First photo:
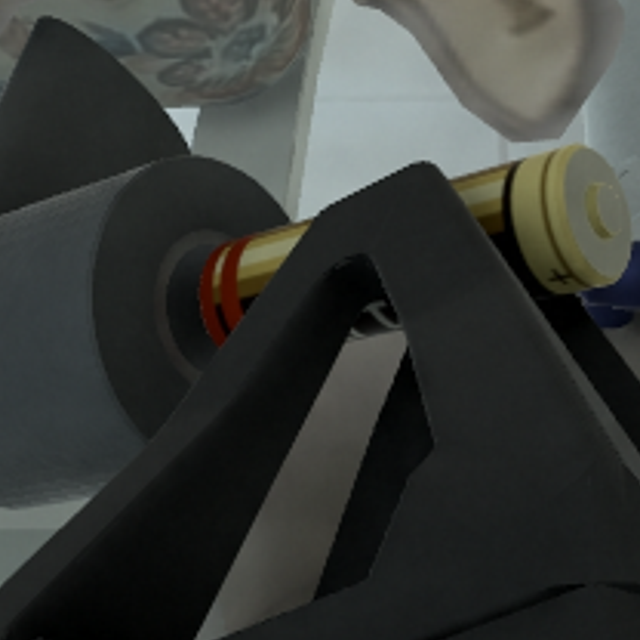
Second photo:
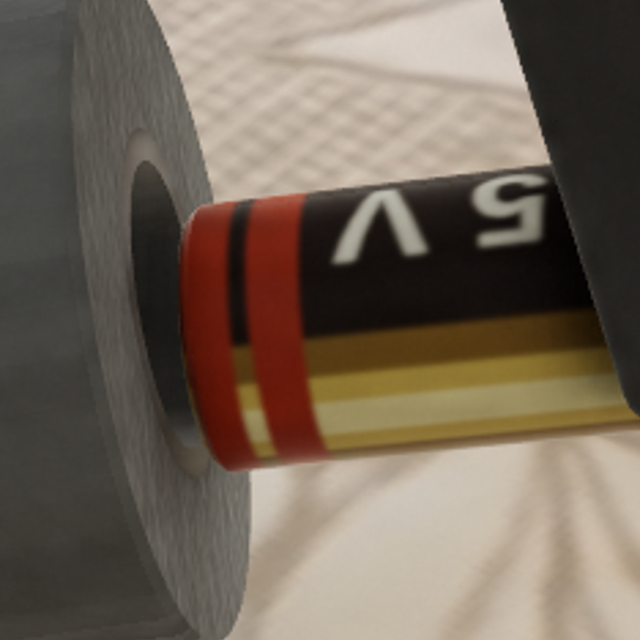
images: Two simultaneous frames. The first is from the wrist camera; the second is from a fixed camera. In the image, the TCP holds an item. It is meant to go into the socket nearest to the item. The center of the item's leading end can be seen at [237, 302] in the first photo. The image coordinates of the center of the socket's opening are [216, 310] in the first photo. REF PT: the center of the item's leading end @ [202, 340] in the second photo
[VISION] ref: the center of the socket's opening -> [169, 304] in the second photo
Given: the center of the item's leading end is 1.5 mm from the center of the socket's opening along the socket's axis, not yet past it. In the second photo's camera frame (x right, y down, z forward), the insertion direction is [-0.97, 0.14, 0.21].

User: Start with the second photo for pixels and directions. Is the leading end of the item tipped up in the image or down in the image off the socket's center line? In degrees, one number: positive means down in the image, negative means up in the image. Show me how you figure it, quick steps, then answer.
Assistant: Leading end at [202, 340]
10 mm back along its center line: [389, 320]
If it were straight, that would be at [388, 310]
The difference has a component of 9.8 px down in the image
At about 19.22 px/mm, that's 9.8 / 19.22 = 0.5 mm
Its back end leans asin(0.5 / 10) = 3° that way, so its leading end points up in the image
Answer: -3

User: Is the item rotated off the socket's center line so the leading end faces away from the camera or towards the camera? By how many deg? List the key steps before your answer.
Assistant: Leading end at [202, 340]
10 mm back along its center line: [389, 320]
If it were straight, that would be at [388, 310]
The difference has a component of 0.2 px towards the camera
At about 2.76 px/mm, that's 0.2 / 2.76 = 0.1 mm
Its back end leans asin(0.1 / 10) = 1° that way, so its leading end points away from the camera
Answer: away, 1°
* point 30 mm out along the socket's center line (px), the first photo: [415, 260]
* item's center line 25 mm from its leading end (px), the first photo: [408, 259]
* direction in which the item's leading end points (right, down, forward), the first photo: [-0.80, 0.29, 0.52]
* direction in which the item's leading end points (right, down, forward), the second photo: [-0.97, 0.08, 0.22]
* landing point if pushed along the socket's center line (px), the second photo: [175, 344]
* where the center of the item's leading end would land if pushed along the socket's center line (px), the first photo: [228, 305]

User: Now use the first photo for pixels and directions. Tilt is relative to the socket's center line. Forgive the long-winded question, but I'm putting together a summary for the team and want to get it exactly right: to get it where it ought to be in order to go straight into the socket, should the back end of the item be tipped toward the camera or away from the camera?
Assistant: Toward

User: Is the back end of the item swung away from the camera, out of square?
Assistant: Yes
